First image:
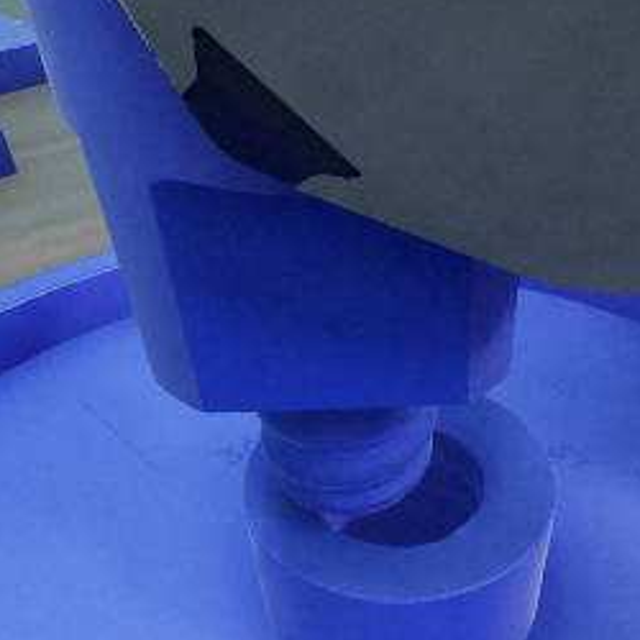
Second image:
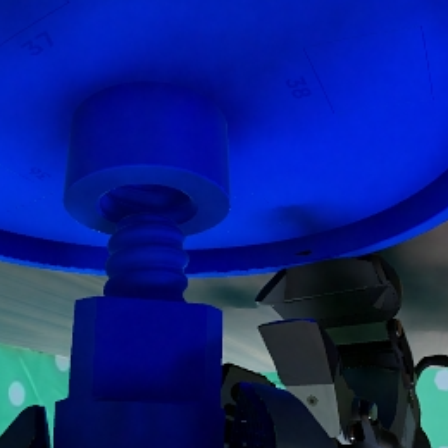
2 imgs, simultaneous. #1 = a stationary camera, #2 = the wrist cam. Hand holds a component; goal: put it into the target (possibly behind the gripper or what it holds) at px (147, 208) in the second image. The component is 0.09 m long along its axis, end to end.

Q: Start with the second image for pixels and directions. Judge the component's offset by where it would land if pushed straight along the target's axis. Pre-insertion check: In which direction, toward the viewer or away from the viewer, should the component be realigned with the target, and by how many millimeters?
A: Toward the viewer, 7 mm

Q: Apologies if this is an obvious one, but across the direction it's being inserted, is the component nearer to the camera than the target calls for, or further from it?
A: further

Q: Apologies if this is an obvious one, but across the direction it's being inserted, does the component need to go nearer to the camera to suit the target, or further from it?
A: nearer
